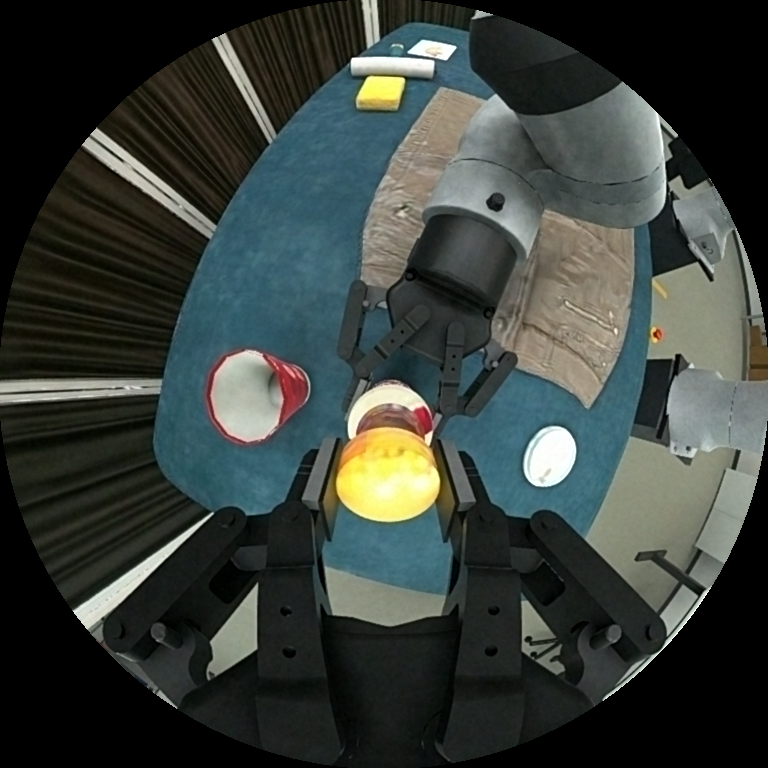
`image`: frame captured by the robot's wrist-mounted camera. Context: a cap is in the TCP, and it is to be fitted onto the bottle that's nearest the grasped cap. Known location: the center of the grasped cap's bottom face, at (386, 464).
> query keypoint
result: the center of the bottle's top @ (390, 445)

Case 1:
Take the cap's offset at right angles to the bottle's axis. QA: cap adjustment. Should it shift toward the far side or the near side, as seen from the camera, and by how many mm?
Near side, 2.0 mm

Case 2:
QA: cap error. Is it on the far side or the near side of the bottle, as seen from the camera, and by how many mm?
Far side, 2.0 mm

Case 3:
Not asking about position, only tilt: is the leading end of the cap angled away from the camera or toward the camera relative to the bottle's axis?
Toward

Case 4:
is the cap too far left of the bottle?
yes

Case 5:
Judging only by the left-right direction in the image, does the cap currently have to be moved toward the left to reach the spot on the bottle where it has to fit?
No

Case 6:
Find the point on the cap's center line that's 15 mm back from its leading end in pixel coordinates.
(387, 489)

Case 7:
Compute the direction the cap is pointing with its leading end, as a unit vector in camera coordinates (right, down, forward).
[0.00, -0.35, 0.94]

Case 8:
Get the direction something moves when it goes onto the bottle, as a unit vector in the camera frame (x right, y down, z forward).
[0.02, -0.04, 1.00]

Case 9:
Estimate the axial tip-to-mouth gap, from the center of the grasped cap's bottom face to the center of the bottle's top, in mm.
22.4 mm

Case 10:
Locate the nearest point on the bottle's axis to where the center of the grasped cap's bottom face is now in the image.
(390, 460)

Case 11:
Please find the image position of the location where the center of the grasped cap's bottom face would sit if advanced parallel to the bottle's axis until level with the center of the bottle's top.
(387, 449)

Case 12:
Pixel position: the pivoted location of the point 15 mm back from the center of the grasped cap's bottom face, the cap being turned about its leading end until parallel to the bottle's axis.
(386, 478)
